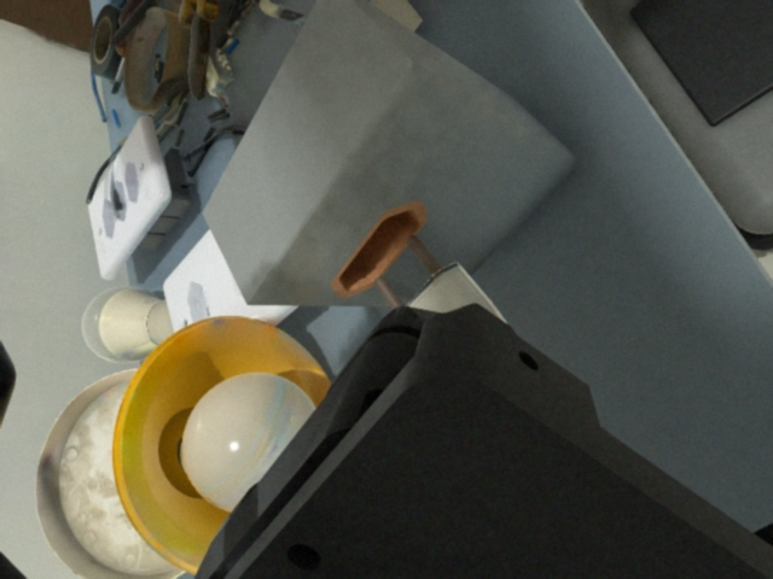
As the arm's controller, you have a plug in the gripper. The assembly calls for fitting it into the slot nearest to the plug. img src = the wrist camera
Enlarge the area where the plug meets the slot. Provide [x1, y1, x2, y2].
[280, 160, 460, 340]
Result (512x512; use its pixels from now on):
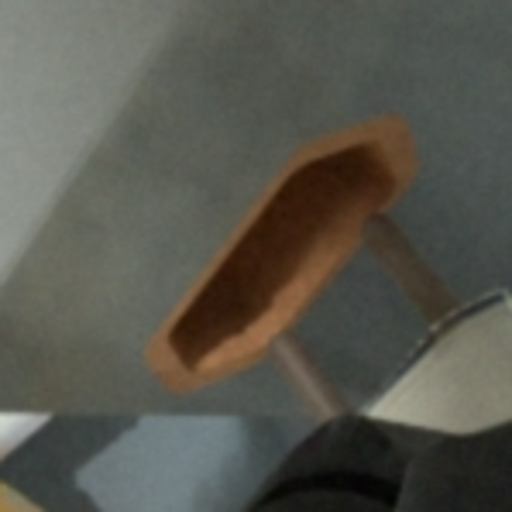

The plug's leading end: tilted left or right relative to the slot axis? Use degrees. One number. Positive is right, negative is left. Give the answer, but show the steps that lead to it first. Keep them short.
Leading end at [321, 279]
20 mm back along its center line: [414, 400]
If it were straight, that would be at [407, 403]
The difference has a component of 7.3 px right
At about 8.68 px/mm, that's 7.3 / 8.68 = 0.8 mm
Its back end leans asin(0.8 / 20) = 2° that way, so its leading end points left
Answer: -2

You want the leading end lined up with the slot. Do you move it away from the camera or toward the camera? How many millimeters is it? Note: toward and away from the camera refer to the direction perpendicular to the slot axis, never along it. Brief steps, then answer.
Leading end at [321, 279], slot at [280, 262]
Gap along the axis ≈ 2.0 mm
Pushed straight in, it lands at [312, 267]
Its miss has a component of 22.6 px away from the camera
Scale that way ≈ 4.27 px/mm
Offset = 22.6 / 4.27 = 5.3 mm
Answer: Toward, 5.3 mm

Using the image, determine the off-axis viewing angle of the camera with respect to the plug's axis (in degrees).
62 deg

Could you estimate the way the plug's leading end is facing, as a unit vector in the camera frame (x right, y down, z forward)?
[-0.54, -0.72, 0.44]

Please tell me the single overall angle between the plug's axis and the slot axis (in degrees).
3 deg
